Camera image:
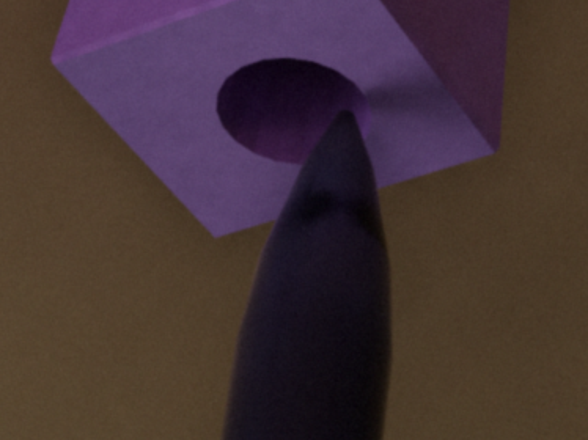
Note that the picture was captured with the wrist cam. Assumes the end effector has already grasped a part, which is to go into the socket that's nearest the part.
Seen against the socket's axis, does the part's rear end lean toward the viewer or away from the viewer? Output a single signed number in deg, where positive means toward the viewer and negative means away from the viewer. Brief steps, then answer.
If it were straight, the part would be seen about 48° from end-on
It's seen about 40° from end-on
Its rear end leans 48 - 40 = 8° toward the viewer, so its leading end points away from the viewer
Answer: 8
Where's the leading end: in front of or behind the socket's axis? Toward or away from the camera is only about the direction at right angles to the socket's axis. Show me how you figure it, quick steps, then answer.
Leading end at (345, 117), socket at (294, 112)
Gap along the axis ≈ 1.7 mm
Pushed straight in, it lands at (348, 100)
Its miss has a component of 20.7 px toward the viewer
Scale that way ≈ 9.23 px/mm
Offset = 20.7 / 9.23 = 2.2 mm
Answer: in front
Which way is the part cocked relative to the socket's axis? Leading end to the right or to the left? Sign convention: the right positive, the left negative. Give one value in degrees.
-1
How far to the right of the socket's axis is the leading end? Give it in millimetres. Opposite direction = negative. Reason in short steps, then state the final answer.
Leading end at (345, 117), socket at (294, 112)
Gap along the axis ≈ 1.7 mm
Pushed straight in, it lands at (348, 100)
Its miss has a component of 51.5 px to the right
Scale that way ≈ 13.73 px/mm
Offset = 51.5 / 13.73 = 3.8 mm
Answer: 3.8
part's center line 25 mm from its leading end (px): (310, 381)
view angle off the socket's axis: 48 degrees
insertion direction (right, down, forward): [0.06, -0.67, 0.74]
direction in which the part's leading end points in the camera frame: [0.03, -0.56, 0.83]
